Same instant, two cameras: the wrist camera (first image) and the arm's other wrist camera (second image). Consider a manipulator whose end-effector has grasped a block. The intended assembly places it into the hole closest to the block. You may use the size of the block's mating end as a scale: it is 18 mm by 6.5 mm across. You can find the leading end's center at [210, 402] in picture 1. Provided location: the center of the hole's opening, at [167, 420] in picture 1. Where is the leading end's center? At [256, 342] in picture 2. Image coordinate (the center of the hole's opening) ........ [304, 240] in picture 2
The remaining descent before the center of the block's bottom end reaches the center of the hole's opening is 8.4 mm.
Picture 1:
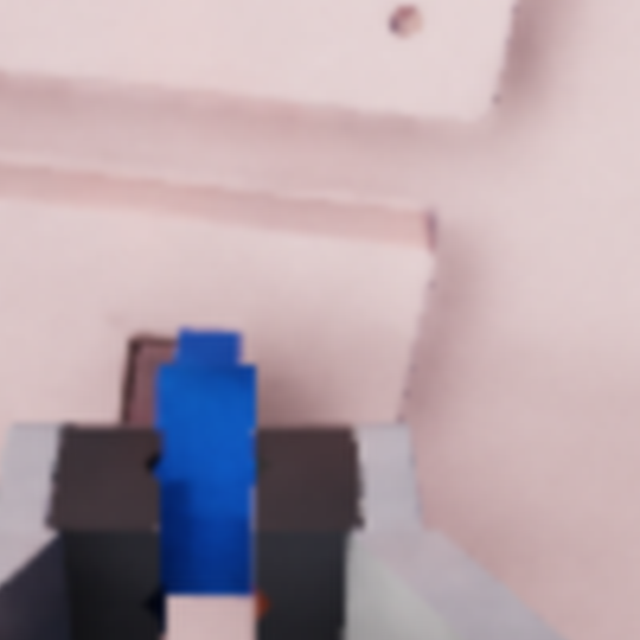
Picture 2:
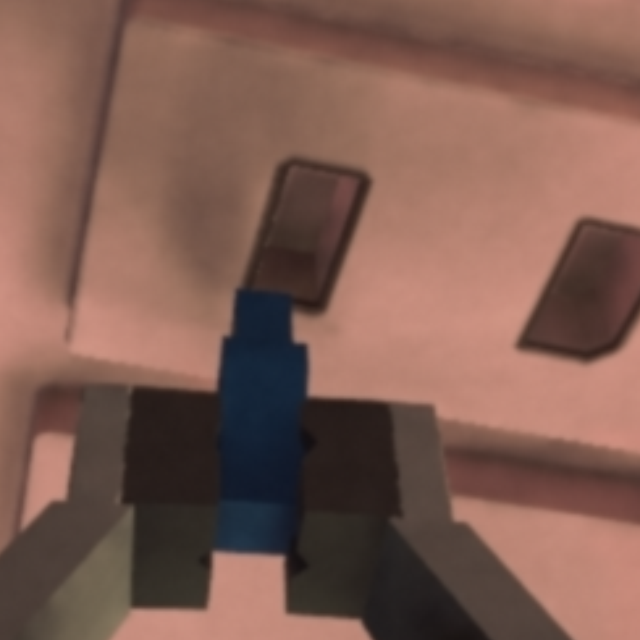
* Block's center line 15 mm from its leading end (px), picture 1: [207, 489]
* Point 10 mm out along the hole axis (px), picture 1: [165, 480]
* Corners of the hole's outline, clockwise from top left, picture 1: [137, 344], [217, 352], [196, 492], [121, 485]
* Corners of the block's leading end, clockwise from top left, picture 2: [235, 288], [291, 292], [275, 392], [224, 389]
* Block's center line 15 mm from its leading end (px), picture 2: [256, 445]
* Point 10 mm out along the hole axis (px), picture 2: [306, 296]
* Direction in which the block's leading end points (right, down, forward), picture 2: [-0.01, -0.72, 0.69]
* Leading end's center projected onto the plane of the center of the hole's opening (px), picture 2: [257, 295]
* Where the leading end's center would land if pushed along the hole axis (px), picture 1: [210, 353]
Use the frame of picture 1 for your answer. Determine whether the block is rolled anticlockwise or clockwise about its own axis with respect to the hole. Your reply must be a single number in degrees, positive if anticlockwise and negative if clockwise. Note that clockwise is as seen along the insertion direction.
+8
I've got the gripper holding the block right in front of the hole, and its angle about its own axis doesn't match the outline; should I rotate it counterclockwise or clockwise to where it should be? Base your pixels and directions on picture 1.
Rotate it 8° clockwise.
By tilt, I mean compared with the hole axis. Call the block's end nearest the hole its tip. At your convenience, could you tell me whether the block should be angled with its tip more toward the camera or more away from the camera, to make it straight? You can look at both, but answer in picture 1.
Toward
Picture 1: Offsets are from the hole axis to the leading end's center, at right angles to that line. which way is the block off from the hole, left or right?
right
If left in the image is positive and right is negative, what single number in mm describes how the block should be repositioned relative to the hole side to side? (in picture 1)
+4.5 mm
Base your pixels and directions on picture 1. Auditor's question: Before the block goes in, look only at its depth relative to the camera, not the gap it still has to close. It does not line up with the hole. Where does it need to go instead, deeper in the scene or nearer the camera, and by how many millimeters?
Deeper in the scene, 9.4 mm
